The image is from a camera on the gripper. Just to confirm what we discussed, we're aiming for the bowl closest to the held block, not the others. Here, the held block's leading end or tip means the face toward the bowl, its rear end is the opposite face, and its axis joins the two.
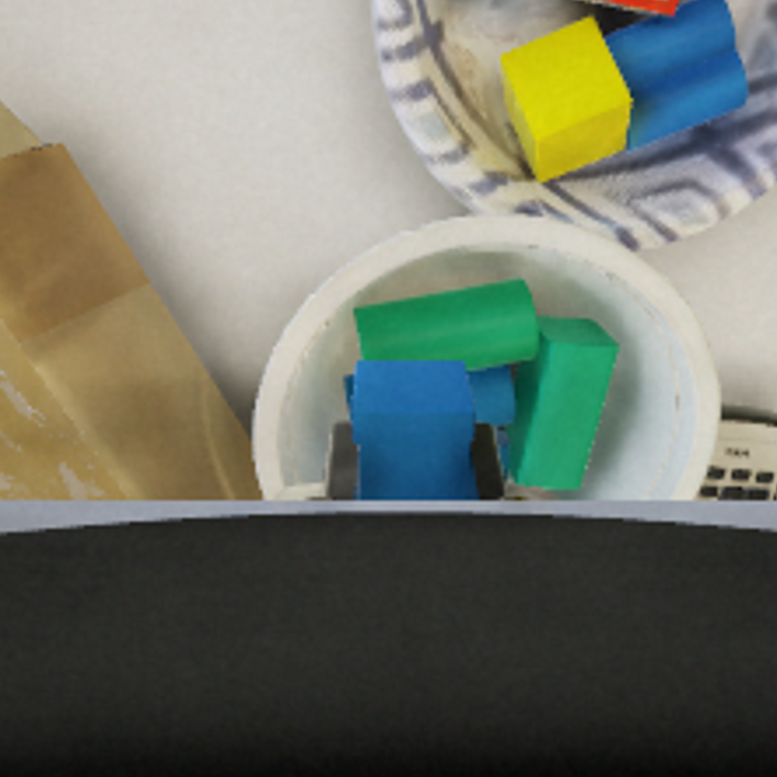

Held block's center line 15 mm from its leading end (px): (410, 480)
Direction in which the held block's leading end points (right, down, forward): [-0.02, -0.46, 0.89]
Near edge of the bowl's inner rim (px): (454, 247)
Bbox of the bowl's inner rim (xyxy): [281, 245, 693, 602]
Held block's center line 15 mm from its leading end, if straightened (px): (411, 480)

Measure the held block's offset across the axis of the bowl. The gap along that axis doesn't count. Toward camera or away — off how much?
19.8 mm toward the camera.

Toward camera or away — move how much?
19.8 mm away from the camera.
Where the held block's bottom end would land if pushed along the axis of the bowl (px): (404, 408)

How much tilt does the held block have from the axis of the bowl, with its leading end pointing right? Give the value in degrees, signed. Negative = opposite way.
+1

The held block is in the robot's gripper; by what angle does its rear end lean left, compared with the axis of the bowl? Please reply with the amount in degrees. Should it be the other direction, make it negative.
+1
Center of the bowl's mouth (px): (485, 446)
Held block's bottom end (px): (408, 451)
